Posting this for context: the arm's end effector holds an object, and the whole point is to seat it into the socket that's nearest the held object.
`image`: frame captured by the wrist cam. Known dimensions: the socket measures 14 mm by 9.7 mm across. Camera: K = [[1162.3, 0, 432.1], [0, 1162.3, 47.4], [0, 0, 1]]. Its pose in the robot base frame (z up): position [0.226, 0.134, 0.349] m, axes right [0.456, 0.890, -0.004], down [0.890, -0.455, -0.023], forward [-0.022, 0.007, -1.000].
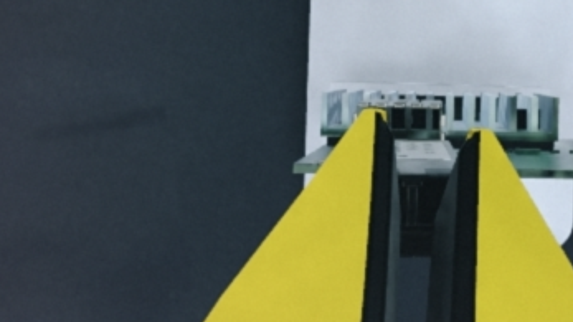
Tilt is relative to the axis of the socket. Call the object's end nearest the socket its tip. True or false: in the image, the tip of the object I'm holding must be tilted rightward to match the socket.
True
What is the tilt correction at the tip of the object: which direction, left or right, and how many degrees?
Right, 2°
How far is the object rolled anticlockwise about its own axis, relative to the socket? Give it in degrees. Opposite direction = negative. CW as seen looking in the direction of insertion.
0
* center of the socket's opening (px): [398, 136]
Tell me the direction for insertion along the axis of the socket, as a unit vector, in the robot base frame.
[0.00, 0.00, -1.00]
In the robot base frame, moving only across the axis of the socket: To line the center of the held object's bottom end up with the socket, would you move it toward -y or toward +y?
+y
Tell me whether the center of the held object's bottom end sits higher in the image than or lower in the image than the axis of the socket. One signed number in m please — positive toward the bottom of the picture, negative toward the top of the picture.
0.0046
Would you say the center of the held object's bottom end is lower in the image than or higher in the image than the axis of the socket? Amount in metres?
lower, 0.0046 m
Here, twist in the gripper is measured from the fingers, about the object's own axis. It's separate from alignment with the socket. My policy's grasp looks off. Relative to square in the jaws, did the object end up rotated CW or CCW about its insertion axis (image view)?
CCW
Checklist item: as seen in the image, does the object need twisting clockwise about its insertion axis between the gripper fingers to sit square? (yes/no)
Yes
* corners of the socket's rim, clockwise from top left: [357, 106], [440, 108], [439, 166], [356, 164]
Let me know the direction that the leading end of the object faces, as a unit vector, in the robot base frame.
[-0.03, -0.02, -1.00]
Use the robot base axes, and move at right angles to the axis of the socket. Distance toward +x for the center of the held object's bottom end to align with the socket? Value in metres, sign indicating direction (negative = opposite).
-0.0048
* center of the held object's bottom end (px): [407, 164]
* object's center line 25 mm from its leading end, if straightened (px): [403, 178]
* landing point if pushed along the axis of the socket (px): [407, 163]
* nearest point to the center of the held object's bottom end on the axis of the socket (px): [398, 137]
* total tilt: 2 deg
